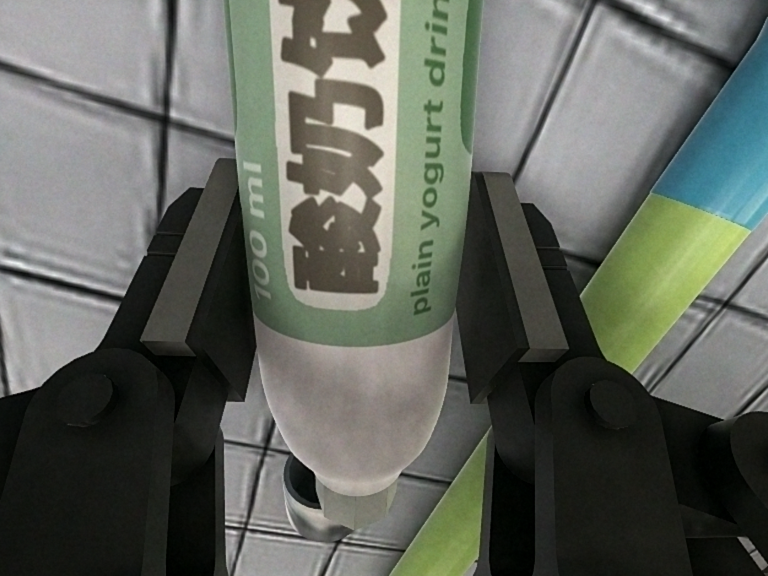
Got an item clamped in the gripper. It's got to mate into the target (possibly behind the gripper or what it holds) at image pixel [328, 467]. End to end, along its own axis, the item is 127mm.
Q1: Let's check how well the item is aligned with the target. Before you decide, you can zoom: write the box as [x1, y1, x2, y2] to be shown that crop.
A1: [60, 116, 520, 576]
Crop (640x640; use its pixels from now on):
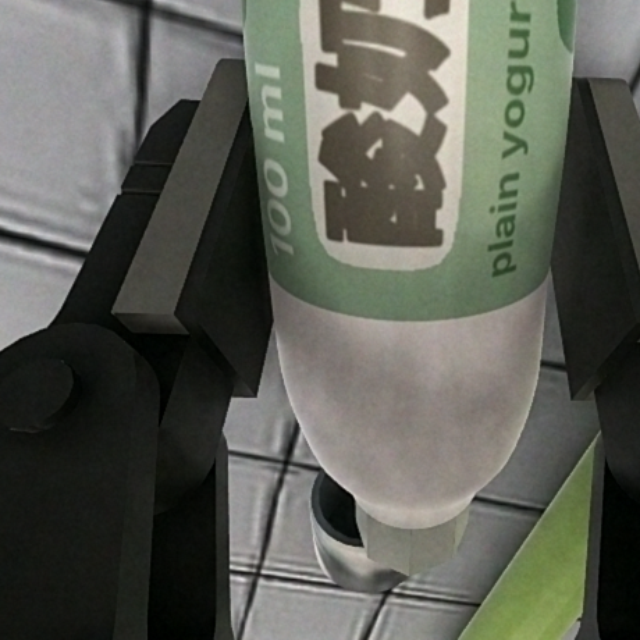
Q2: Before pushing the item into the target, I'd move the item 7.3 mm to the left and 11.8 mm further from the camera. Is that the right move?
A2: Not yet. Swing the item's rear end 4 degrees nearer to the camera, pivoting on its leading end. Then make that move, and guide it straight in.
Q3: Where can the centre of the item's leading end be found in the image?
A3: (412, 521)
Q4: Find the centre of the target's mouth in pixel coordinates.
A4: (372, 488)
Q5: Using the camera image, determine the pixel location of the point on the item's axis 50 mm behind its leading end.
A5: (416, 273)
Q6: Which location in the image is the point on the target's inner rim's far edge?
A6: (372, 445)
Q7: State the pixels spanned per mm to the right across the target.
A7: 5.0
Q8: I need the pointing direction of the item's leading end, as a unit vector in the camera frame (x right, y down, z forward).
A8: [-0.04, 0.92, 0.39]
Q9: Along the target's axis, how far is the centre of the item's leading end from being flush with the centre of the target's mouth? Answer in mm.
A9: 5.9 mm
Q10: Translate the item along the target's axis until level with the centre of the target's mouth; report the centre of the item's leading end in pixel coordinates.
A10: (412, 541)
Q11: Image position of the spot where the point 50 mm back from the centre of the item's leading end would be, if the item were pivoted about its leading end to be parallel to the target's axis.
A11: (410, 286)
